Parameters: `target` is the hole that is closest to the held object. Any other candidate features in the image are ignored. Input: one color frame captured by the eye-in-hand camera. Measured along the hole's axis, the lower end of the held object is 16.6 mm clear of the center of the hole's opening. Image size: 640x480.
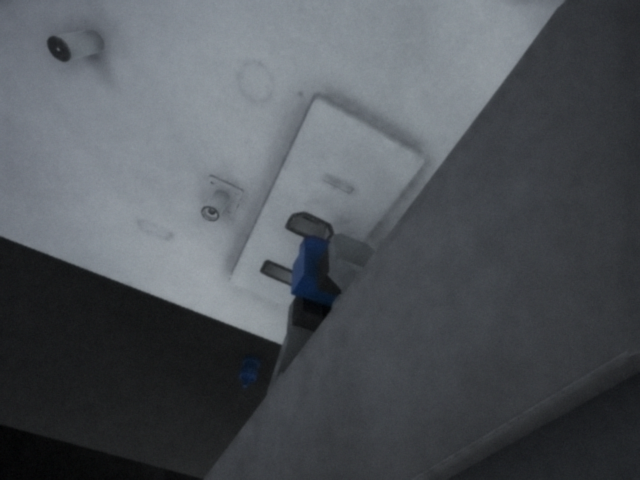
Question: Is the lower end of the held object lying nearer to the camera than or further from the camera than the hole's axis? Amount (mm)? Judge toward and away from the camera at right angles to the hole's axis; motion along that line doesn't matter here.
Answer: 4.1 mm nearer

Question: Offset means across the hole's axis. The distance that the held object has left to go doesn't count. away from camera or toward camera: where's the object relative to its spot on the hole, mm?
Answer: toward camera, 4.1 mm

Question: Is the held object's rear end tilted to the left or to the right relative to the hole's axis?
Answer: Right

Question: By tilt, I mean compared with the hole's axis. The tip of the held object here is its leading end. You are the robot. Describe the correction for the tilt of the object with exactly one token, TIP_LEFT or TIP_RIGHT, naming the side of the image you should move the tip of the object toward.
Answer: TIP_RIGHT

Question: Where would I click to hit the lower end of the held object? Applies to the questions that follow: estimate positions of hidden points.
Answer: (321, 245)

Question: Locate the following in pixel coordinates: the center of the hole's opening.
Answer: (311, 228)

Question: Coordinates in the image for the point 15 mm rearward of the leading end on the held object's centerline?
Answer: (322, 270)

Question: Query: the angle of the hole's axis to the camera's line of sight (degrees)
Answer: 37

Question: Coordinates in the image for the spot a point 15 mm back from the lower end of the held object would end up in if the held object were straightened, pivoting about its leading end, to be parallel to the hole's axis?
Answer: (317, 269)

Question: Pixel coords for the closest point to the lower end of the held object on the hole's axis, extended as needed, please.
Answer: (306, 249)

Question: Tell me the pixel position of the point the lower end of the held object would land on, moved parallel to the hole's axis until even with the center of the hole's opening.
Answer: (325, 224)
